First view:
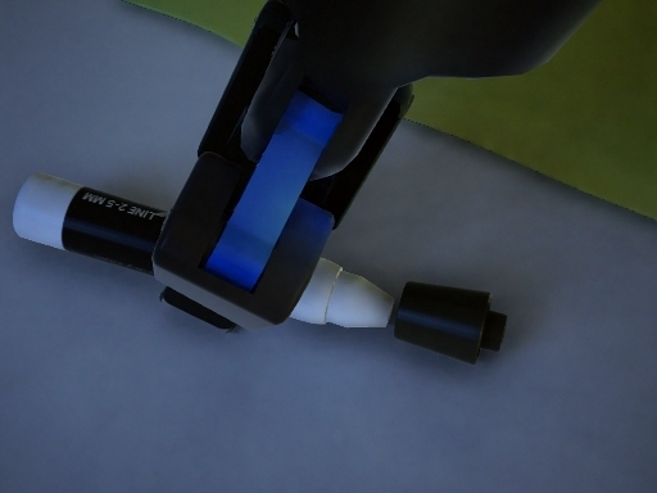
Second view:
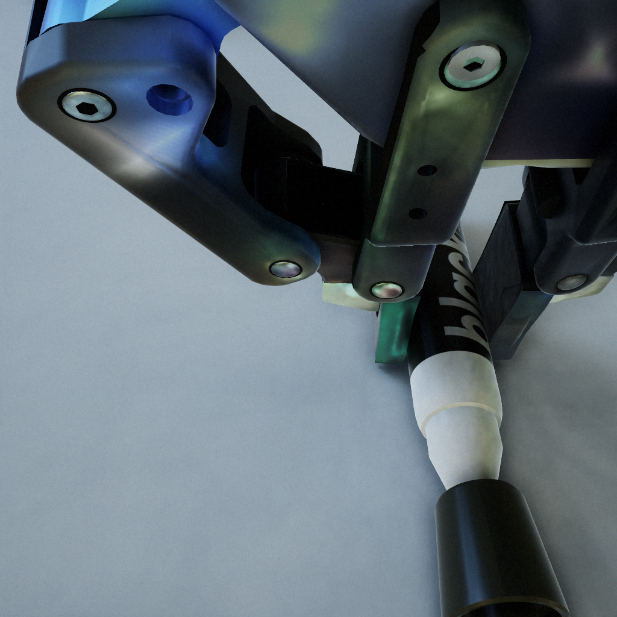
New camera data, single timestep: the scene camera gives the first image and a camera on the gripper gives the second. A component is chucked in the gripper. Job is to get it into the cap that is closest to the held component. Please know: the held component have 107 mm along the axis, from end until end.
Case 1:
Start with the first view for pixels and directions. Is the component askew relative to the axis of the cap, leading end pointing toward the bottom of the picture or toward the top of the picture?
Down

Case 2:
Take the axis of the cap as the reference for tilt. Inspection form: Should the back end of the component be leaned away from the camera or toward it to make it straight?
The back end should be leaned 3° away from the camera.

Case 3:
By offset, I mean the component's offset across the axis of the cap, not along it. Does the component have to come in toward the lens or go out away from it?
in
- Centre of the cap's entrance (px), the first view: [401, 309]
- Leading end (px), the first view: [390, 312]
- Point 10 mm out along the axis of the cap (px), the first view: [365, 301]
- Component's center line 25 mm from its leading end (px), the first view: [302, 286]
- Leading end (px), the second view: [473, 497]
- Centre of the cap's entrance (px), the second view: [479, 504]
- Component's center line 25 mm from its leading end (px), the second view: [454, 391]
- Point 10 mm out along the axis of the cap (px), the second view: [469, 459]
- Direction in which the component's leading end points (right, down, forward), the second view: [0.00, 0.71, -0.70]
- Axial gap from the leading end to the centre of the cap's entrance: 0.0031 m
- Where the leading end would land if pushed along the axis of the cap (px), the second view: [476, 512]
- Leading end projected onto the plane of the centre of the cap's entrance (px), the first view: [401, 315]
